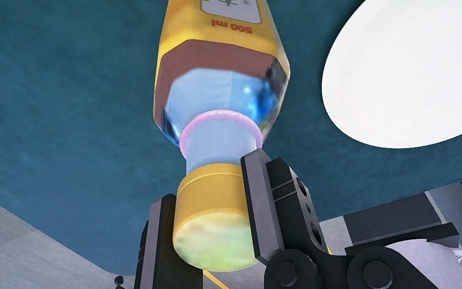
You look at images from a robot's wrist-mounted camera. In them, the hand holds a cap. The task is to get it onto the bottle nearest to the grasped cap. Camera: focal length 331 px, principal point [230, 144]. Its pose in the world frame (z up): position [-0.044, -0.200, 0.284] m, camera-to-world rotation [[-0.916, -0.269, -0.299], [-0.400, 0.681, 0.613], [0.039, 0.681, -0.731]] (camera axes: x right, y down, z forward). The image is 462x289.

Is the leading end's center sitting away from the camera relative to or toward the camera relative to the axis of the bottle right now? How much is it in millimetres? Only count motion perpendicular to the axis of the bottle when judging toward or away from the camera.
Away, 2 mm

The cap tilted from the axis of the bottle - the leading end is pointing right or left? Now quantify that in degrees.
Right, 0.9 deg

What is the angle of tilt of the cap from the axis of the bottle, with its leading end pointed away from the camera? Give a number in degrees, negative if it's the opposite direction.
5.0

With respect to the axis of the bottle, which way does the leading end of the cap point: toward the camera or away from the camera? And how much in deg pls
Away, 5.0 deg

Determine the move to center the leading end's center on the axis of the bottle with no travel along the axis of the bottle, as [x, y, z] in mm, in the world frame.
[0.5, -2.1, 0.0]

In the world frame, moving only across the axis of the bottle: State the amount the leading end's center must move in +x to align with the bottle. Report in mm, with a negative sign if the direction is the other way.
0

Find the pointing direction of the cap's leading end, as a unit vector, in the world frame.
[-0.05, 0.07, -1.00]

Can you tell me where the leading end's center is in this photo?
[222, 196]

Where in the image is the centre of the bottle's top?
[222, 181]

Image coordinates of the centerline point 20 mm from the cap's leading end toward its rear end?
[222, 243]

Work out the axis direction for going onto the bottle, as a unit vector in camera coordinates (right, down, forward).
[-0.04, -0.68, 0.73]

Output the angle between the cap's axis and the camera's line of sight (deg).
46.8 deg

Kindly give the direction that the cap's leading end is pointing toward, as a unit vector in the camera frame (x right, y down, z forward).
[-0.02, -0.62, 0.79]

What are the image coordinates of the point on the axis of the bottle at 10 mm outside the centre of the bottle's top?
[223, 203]

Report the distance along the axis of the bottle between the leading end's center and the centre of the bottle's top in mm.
5 mm

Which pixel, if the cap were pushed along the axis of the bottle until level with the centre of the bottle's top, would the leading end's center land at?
[221, 185]
